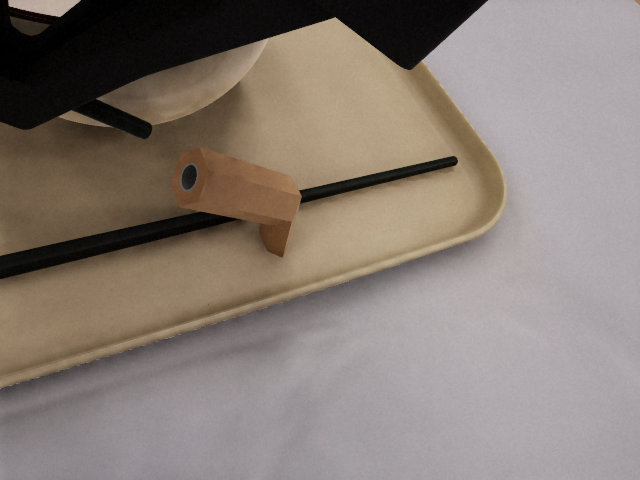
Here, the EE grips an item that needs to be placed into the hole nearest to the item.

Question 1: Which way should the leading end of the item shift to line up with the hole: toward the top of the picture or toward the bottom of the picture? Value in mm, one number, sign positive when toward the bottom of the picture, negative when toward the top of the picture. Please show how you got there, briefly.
Leading end at x=149, y=132, hole at x=189, y=177
Gap along the axis ≈ 14.4 mm
Pushed straight in, it lands at x=198, y=148
Its miss has a component of 30.7 px toward the top of the picture
Scale that way ≈ 3.77 px/mm
Offset = 30.7 / 3.77 = 8.1 mm
Answer: 8.1
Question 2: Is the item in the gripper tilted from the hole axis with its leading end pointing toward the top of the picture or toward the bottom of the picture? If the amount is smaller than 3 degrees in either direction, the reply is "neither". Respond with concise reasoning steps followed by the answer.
Leading end at x=149, y=132
10 mm back along its center line: x=108, y=115
If it were straight, that would be at x=110, y=120
The difference has a component of 4.6 px toward the top of the picture
At about 4.41 px/mm, that's 4.6 / 4.41 = 1.0 mm
Its rear end leans asin(1.0 / 10) = 6° that way, so its leading end points toward the bottom of the picture
Answer: down
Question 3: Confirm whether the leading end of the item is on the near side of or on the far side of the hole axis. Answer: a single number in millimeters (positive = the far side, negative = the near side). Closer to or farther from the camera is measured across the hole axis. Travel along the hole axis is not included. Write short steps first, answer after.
Leading end at x=149, y=132, hole at x=189, y=177
Gap along the axis ≈ 14.4 mm
Pushed straight in, it lands at x=198, y=148
Its miss has a component of 1.7 px to the near side
Scale that way ≈ 2.19 px/mm
Offset = 1.7 / 2.19 = 0.8 mm
Answer: -0.8
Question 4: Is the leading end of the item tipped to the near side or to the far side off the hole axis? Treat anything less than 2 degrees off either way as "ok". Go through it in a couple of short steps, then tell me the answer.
If it were straight, the item would be seen about 61° from end-on
It's seen about 71° from end-on
Its rear end leans 71 - 61 = 10° to the far side, so its leading end points to the near side
Answer: near side
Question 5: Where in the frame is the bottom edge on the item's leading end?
x=146, y=141
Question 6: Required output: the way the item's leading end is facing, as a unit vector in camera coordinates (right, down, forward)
[0.72, 0.26, 0.65]
